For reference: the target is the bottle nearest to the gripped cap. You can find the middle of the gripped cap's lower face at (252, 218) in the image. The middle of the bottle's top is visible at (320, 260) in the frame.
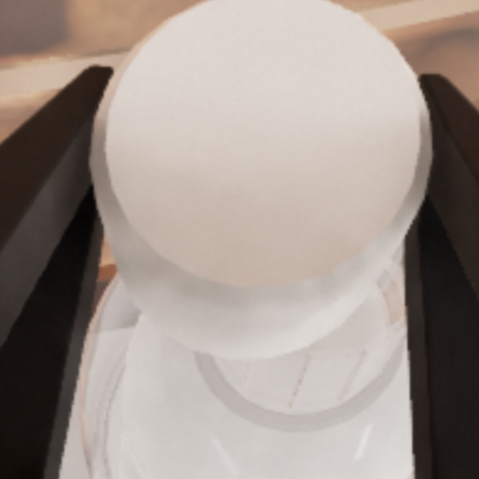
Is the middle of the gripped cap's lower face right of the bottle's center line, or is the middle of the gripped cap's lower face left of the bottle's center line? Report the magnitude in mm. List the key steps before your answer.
Bottom at (252, 218), bottle at (320, 260)
Gap along the axis ≈ 18.4 mm
Pushed straight on, it lands at (243, 275)
Its miss has a component of 71.4 px left
Scale that way ≈ 6.86 px/mm
Offset = 71.4 / 6.86 = 10.4 mm
So: Left, 10.4 mm
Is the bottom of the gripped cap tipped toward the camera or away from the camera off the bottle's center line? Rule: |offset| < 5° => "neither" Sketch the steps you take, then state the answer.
Bottom at (252, 218)
20 mm back along its center line: (259, 164)
If it were straight, that would be at (265, 137)
The difference has a component of 26.4 px toward the camera
At about 7.56 px/mm, that's 26.4 / 7.56 = 3.5 mm
Its back end leans asin(3.5 / 20) = 10° that way, so its bottom points away from the camera
So: Away
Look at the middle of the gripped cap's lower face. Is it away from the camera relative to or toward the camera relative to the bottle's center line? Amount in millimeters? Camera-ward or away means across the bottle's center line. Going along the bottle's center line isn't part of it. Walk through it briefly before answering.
Bottom at (252, 218), bottle at (320, 260)
Gap along the axis ≈ 18.4 mm
Pushed straight on, it lands at (243, 275)
Its miss has a component of 31.2 px toward the camera
Scale that way ≈ 6.05 px/mm
Offset = 31.2 / 6.05 = 5.2 mm
So: Toward, 5.2 mm
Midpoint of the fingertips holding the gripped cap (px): (262, 112)
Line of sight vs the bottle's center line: 26°
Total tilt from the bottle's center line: 10°
